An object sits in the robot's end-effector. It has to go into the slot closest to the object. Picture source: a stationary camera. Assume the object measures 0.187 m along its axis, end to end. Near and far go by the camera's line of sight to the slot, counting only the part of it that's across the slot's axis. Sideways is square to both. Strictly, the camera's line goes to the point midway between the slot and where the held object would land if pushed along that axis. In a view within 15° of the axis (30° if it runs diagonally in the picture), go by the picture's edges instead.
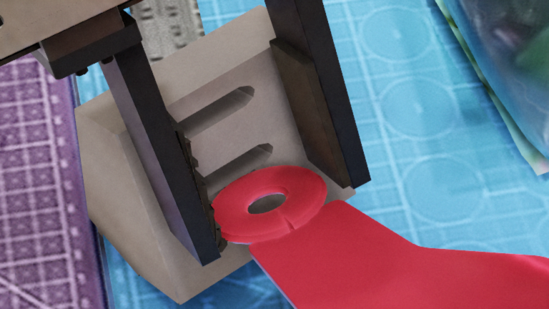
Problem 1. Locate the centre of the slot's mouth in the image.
[223, 177]
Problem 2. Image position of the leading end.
[234, 182]
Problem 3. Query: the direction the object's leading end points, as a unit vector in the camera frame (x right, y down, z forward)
[-0.56, -0.35, 0.75]
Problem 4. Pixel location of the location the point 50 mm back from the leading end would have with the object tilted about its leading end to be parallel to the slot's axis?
[322, 235]
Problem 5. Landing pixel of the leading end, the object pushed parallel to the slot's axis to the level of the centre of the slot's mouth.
[223, 176]
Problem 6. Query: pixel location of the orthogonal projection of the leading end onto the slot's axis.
[233, 183]
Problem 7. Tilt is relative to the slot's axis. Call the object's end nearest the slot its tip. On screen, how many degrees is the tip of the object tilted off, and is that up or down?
1.9°, up
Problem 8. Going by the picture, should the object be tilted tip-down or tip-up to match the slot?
tip-down
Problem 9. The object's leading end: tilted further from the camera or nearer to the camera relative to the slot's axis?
nearer
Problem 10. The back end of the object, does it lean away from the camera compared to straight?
Yes
